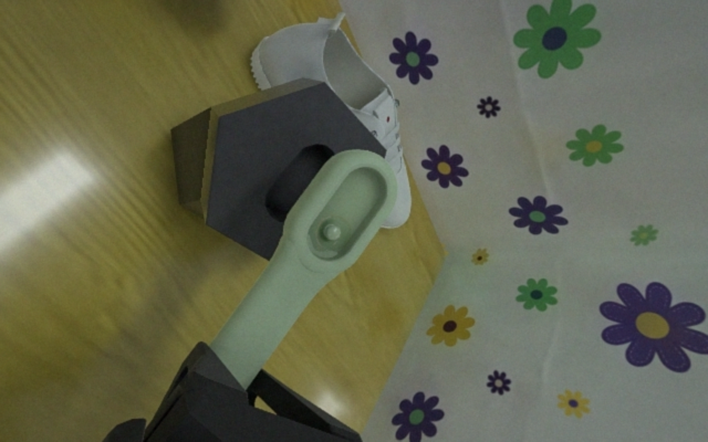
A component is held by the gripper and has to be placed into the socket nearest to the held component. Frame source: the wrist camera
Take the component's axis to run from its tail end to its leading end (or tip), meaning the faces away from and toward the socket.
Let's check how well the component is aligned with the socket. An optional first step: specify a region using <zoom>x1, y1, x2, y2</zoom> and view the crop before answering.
<zoom>250, 120, 430, 300</zoom>
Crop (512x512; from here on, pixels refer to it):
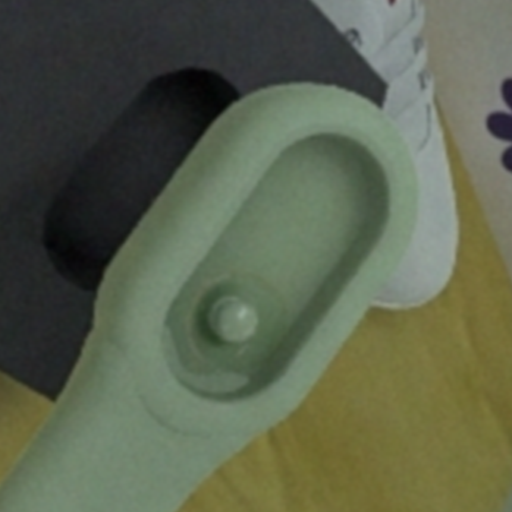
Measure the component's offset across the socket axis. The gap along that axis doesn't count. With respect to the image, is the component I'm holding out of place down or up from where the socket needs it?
down
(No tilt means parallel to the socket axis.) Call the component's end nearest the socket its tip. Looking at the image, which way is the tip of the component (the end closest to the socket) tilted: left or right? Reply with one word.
right
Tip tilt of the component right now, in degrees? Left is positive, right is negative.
-4.1°
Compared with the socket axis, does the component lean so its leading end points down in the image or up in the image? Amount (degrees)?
13.2° down
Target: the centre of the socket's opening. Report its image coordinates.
(151, 184)
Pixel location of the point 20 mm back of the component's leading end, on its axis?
(241, 250)
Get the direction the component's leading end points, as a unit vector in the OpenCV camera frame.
[-0.35, -0.20, 0.92]
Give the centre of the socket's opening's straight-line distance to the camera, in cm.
22.7 cm
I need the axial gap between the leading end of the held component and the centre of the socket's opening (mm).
27.7
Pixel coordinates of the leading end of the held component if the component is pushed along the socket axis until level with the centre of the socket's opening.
(168, 191)
